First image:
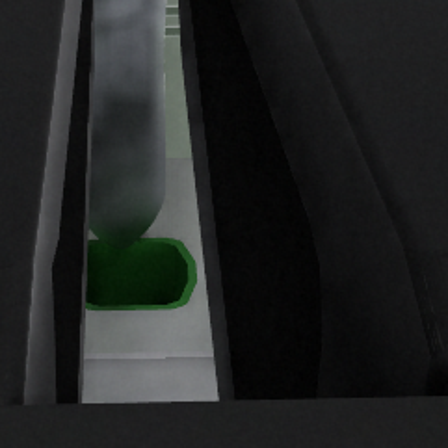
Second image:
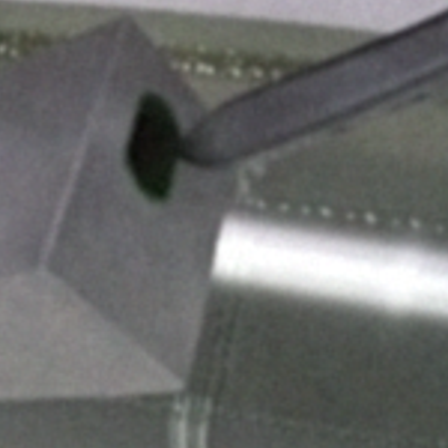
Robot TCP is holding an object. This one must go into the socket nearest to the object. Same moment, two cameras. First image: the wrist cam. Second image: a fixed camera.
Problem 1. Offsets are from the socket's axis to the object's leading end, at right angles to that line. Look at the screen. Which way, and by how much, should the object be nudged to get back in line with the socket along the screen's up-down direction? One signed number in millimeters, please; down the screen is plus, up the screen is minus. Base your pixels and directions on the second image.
-1.5 mm
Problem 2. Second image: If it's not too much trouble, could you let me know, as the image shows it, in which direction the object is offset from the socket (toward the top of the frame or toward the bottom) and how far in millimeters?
Toward the bottom of the frame, 1.5 mm
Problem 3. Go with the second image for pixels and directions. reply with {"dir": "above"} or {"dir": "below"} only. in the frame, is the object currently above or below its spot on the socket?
{"dir": "below"}
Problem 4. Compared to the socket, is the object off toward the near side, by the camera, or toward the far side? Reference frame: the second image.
Toward the far side, 2.2 mm.
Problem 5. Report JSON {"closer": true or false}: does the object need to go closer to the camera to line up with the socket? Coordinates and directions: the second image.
{"closer": true}
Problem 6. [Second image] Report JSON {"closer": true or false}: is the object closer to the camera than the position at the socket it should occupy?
{"closer": false}
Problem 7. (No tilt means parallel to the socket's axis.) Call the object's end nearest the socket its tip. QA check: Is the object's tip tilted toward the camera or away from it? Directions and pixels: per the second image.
The tip is tilted 3° away from the camera.
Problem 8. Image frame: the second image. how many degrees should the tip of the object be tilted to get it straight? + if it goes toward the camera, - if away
+3°
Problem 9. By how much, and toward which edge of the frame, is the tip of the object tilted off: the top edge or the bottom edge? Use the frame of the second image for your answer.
4° toward the bottom edge
